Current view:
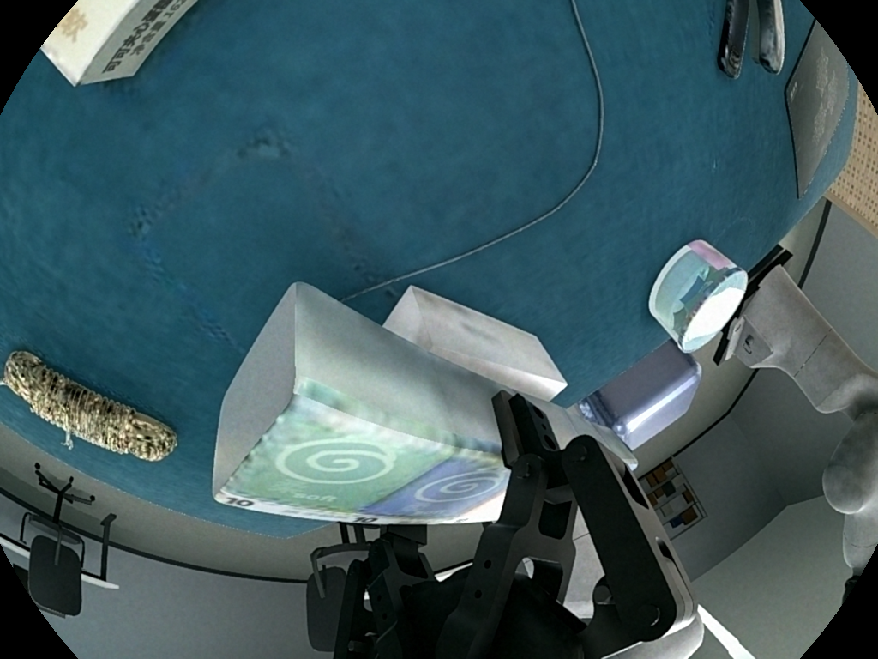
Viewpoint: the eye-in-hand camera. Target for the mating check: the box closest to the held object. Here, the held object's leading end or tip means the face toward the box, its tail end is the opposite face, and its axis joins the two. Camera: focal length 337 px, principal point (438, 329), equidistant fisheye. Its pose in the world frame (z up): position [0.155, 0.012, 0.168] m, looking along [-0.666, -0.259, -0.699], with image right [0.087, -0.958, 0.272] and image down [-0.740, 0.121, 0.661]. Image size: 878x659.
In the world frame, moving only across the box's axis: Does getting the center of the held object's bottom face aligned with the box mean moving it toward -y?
Yes
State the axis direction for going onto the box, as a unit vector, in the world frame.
[0.00, 0.00, -1.00]
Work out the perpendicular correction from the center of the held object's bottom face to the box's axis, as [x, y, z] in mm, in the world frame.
[-10.2, -9.0, 0.0]
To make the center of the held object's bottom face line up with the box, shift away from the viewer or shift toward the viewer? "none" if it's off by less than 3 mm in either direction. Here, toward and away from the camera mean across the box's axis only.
Away
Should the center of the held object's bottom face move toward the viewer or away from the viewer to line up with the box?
Away
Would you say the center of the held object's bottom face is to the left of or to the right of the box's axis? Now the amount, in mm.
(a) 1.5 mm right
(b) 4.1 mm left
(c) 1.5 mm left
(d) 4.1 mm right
b
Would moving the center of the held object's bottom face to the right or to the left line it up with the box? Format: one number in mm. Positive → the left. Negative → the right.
-4.1
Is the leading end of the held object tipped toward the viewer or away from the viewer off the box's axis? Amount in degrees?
0°
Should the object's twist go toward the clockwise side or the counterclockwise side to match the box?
counterclockwise
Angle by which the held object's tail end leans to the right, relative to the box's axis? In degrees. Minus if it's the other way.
0
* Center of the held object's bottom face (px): (490, 427)
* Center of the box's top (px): (485, 399)
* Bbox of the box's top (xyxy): [378, 345, 568, 430]
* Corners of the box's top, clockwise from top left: (433, 345), (568, 384), (516, 430), (378, 414)
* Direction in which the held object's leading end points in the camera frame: [-0.26, -0.66, 0.70]
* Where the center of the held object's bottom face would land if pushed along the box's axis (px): (475, 392)
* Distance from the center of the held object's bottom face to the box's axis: 13.6 mm
